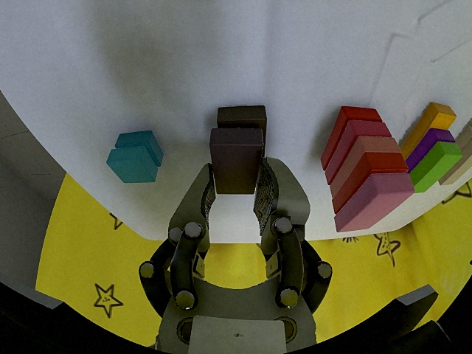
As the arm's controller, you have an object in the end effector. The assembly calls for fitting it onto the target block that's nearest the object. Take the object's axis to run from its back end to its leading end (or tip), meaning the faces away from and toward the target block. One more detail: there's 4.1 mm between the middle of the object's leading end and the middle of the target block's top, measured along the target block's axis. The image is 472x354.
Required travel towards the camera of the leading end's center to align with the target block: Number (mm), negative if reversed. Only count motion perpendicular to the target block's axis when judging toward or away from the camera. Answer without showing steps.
+1.8

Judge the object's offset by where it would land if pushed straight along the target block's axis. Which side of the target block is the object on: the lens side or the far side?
the far side

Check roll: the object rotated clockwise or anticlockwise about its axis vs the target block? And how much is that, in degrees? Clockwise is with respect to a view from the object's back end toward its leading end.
clockwise, 4 deg

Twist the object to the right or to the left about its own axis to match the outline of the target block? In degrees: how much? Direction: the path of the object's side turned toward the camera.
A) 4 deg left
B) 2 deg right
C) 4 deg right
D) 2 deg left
A

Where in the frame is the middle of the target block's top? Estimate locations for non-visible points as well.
(243, 151)

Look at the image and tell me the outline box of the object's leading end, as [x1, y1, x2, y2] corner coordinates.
[210, 127, 262, 180]

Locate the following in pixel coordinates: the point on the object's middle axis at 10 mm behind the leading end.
(235, 170)

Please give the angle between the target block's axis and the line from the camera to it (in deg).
51 deg

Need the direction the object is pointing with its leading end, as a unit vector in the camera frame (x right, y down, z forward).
[0.00, -0.86, 0.51]

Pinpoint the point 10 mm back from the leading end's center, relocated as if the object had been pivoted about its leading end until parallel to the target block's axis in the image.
(235, 170)

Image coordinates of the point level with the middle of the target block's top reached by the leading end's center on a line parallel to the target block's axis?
(235, 153)
